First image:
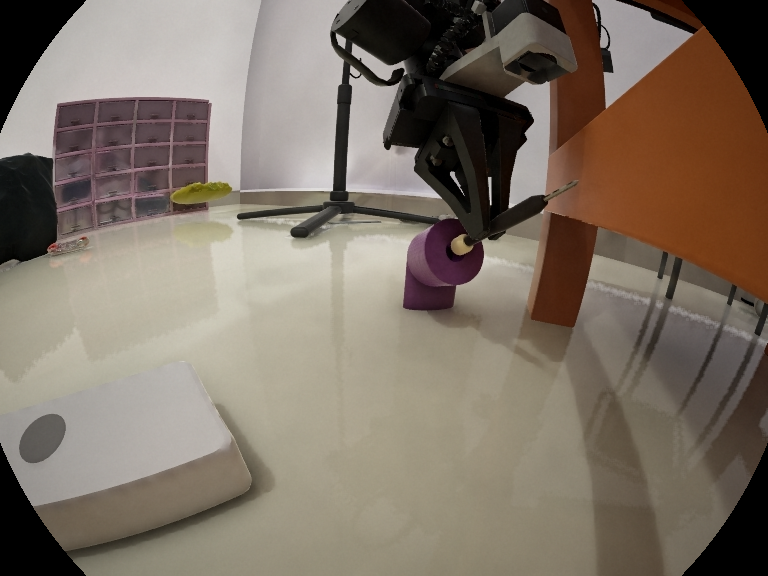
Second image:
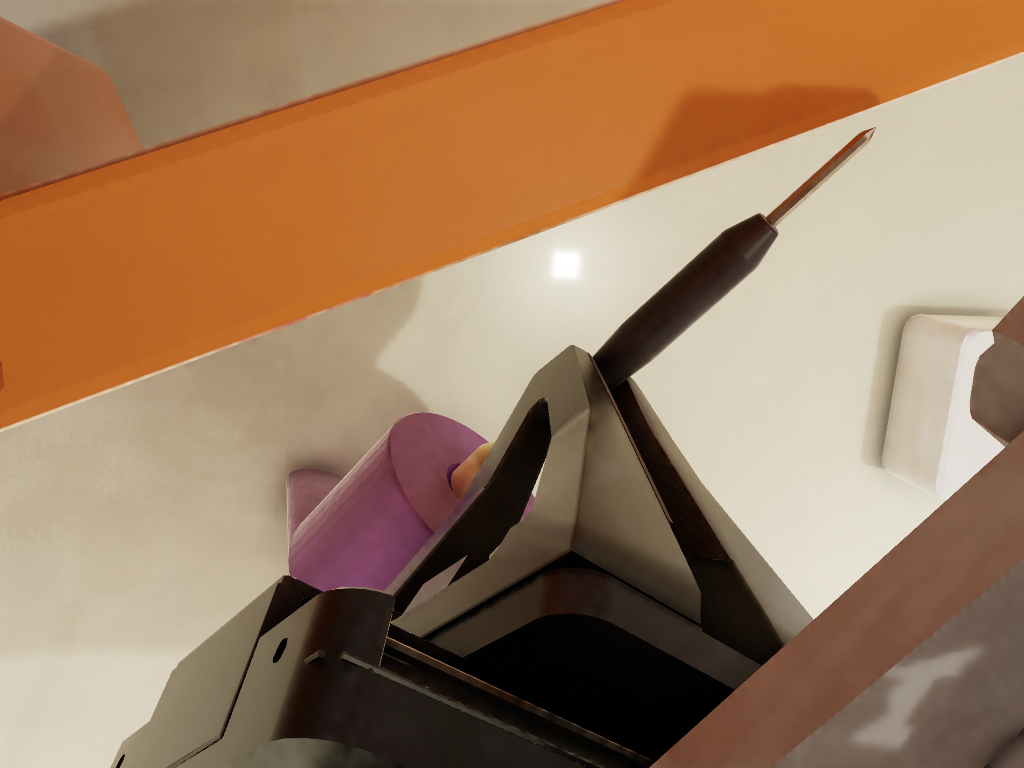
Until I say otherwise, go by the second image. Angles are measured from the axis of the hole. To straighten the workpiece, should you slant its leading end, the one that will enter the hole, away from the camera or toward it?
toward
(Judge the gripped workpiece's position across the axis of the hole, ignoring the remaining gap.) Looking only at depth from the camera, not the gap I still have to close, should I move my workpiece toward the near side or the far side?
Toward the far side.
